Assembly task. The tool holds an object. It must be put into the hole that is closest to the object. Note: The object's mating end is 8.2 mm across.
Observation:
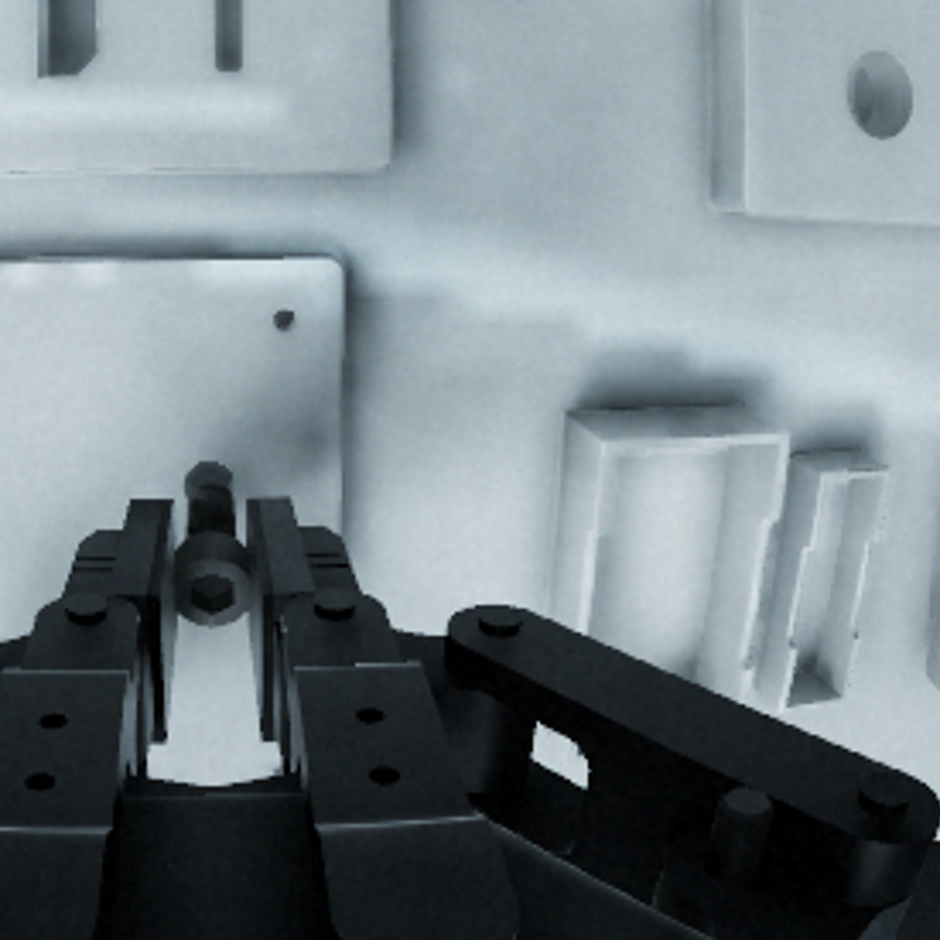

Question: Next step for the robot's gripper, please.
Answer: Tilt the object's back end 9.8 degrees to the near side, pivoting on its leading end. Shift the object 2.0 mm to the near side. Then guide it straight in.

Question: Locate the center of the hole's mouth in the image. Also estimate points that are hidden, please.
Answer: [209, 486]

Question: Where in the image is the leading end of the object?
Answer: [211, 502]

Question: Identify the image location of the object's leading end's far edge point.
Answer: [210, 523]

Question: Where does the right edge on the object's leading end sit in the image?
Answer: [235, 502]

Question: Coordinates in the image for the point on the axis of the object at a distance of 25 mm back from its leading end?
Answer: [211, 582]

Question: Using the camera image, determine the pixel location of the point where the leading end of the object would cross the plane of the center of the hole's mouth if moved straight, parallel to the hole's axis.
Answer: [211, 496]

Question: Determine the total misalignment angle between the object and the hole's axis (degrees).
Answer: 9.8 degrees
